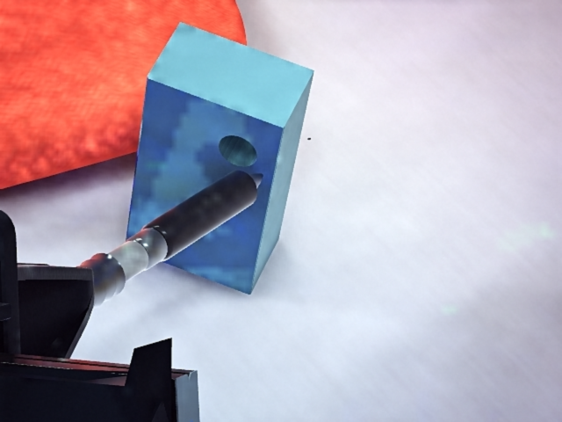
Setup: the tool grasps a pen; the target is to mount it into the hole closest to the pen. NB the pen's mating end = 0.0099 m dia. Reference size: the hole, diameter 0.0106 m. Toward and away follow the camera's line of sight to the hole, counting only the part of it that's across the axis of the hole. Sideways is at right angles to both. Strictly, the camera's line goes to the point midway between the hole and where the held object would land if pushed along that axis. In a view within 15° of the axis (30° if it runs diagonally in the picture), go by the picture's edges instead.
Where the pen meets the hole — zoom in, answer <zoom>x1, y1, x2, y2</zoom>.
<zoom>110, 90, 340, 320</zoom>
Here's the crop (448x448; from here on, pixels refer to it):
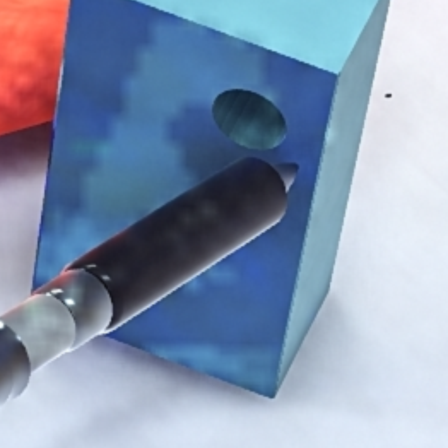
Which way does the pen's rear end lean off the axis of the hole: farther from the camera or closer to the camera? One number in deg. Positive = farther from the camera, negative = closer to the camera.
-15
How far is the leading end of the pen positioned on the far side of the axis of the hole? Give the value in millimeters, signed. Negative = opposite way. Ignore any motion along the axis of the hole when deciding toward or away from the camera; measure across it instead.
3.0
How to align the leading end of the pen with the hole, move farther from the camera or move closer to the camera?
closer
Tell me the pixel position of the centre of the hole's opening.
(249, 119)
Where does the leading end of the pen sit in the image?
(295, 166)
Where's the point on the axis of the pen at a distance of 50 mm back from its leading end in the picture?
(94, 294)
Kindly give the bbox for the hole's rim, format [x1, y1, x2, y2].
[211, 89, 286, 149]
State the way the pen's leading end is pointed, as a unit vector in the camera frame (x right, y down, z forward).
[0.49, -0.33, 0.80]
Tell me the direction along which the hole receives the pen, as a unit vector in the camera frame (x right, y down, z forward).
[0.34, -0.67, 0.66]
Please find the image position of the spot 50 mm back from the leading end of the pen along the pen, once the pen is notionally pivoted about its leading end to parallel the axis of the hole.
(157, 426)
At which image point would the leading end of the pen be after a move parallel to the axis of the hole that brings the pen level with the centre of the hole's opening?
(297, 162)
